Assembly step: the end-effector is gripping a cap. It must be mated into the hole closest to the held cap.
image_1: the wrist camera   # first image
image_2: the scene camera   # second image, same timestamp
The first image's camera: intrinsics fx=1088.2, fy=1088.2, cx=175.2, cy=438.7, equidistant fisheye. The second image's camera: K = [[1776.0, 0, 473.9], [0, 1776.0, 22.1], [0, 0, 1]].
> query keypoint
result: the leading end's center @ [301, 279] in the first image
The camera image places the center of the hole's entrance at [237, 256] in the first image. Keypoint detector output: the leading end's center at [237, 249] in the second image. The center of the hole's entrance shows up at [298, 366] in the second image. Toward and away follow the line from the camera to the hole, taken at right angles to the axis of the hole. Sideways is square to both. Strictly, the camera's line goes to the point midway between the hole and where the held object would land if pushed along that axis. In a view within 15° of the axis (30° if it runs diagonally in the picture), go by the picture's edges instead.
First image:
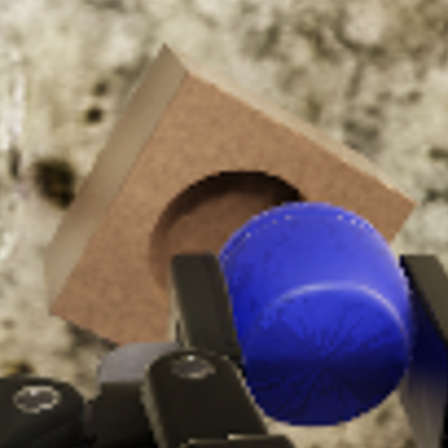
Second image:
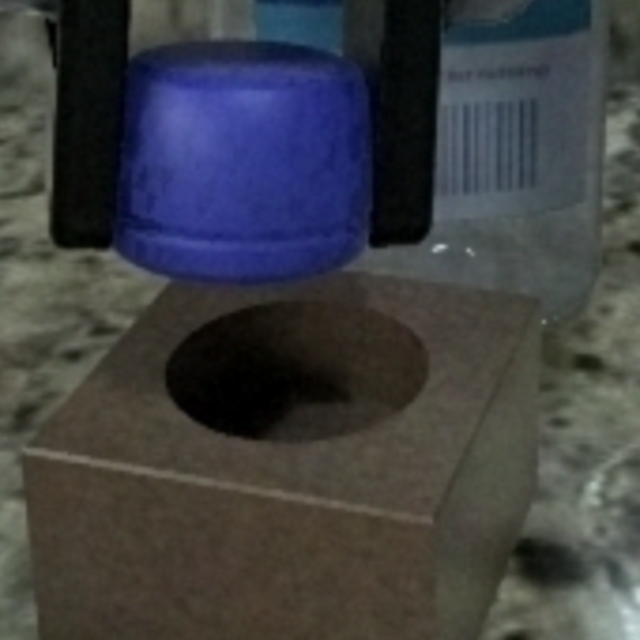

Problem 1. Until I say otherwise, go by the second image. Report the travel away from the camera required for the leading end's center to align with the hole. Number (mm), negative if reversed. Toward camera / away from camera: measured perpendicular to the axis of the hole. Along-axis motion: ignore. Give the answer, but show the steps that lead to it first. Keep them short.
The second image: leading end at [237, 249], hole at [298, 366]
The first image: leading end at [301, 279], hole at [237, 256]
Let g be the gap along the axis, d the offset away from the second image's camera, and s the offset to the right in the second image
s ≈ -6.6 mm
In the second image it looks 13.7 mm out along the axis: 0.85 g + 0.53 d + 0.01 s = 13.7
In the first image it looks 7.3 mm across the axis (right is positive): -0.59 d - 0.81 s = 7.3
Solving: g = 18.3 mm, d = -3.3 mm
Answer: 3.3
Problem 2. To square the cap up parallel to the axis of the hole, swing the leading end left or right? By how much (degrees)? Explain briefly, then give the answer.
Leading end at [237, 249]
20 mm back along its center line: [245, 82]
If it were straight, that would be at [230, 92]
The difference has a component of 15.3 px right
At about 8.89 px/mm, that's 15.3 / 8.89 = 1.7 mm
Its rear end leans asin(1.7 / 20) = 5° that way, so its leading end points left
Answer: Right, 5°
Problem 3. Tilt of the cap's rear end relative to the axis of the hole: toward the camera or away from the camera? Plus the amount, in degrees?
Away, 10°
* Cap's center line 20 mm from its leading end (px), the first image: [318, 348]
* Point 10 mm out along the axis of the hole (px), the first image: [248, 277]
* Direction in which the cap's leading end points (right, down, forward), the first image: [-0.03, -0.63, 0.78]
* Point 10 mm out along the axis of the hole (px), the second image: [295, 294]
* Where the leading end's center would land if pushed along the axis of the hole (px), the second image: [244, 385]
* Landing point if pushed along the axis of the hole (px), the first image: [276, 241]
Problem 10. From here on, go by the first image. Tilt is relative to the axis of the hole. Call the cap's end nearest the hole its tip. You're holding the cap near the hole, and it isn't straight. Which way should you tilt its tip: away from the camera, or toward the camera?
away
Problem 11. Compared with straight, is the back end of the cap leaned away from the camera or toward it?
Away from the camera
